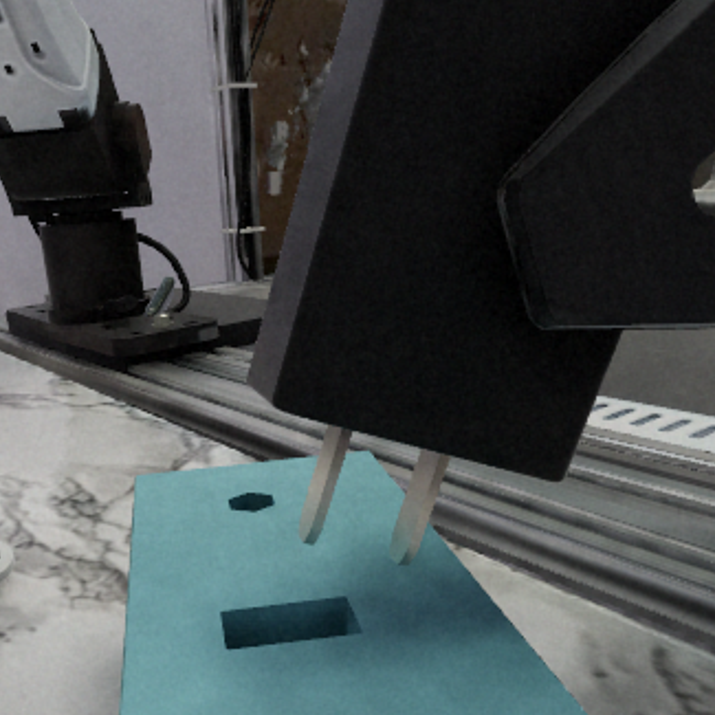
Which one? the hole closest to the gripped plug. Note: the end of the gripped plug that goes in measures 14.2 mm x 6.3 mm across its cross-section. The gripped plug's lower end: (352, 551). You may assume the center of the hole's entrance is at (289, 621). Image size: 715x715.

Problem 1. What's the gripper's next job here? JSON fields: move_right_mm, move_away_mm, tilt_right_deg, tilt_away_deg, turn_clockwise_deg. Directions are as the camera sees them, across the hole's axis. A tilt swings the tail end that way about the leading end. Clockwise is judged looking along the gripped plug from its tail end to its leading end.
{"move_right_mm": -8.4, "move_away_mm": -3.1, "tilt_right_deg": -19, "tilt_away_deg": -11, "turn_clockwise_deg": 1}
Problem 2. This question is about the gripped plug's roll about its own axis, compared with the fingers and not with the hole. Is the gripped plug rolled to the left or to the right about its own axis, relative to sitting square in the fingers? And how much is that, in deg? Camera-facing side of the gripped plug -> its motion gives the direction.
1.0° right
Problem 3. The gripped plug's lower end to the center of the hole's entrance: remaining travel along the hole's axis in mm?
8 mm
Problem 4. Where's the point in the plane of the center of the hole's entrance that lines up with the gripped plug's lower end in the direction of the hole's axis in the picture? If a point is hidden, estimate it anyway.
(353, 607)
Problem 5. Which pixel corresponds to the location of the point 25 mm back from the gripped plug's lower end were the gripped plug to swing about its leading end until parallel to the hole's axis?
(349, 354)
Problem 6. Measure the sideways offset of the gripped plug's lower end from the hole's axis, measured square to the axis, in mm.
9
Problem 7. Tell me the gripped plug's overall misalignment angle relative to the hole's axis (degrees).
21.4
